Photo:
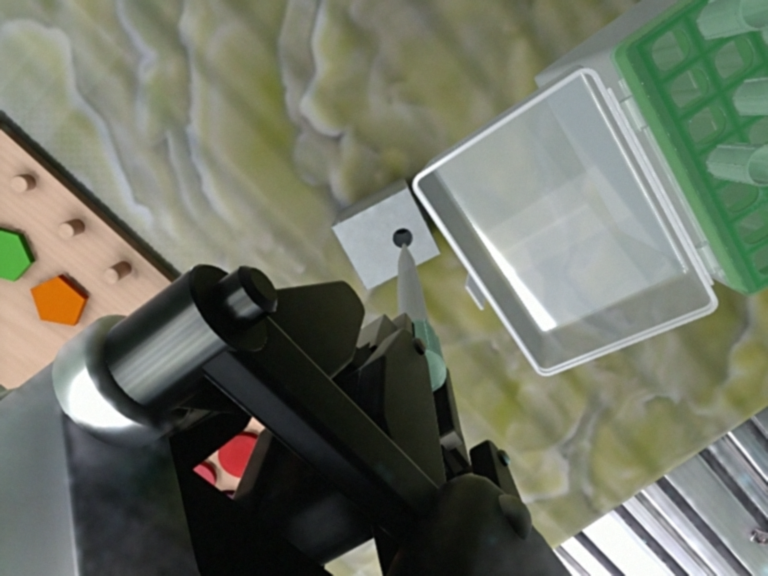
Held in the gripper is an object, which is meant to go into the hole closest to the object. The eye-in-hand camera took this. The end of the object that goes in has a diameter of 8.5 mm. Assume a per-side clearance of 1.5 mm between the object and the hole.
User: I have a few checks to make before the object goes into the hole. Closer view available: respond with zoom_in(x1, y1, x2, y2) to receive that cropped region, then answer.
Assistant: zoom_in(340, 170, 440, 270)
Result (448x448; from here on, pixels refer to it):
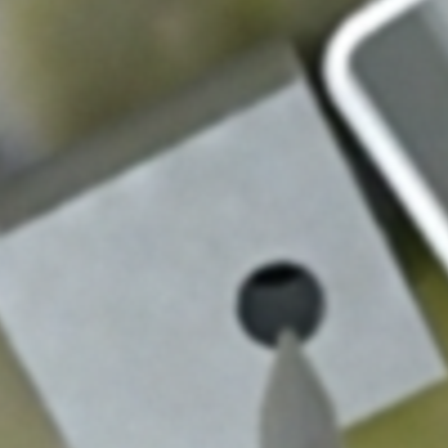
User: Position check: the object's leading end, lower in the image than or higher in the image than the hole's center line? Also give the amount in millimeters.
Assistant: Lower, 2.7 mm
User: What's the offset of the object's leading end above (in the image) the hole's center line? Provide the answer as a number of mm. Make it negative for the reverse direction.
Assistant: -2.7
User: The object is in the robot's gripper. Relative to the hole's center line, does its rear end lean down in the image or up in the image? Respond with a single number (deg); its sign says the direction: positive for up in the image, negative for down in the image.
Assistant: -1
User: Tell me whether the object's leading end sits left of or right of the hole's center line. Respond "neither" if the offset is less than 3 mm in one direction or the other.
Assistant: neither
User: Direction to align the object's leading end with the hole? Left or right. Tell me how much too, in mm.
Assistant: Left, 0.7 mm
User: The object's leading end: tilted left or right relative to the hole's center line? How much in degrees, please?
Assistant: Right, 1°
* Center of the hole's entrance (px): (281, 305)
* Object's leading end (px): (287, 337)
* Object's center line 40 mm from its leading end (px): (298, 424)
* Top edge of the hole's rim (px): (281, 260)
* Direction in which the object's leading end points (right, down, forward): [0.01, -0.32, 0.95]
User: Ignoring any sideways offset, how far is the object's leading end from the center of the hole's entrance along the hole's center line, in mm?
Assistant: Unclear when looking along the axis: about 0 to 12 mm. A look from the side would settle it.
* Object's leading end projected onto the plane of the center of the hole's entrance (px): (286, 326)
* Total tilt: 1°
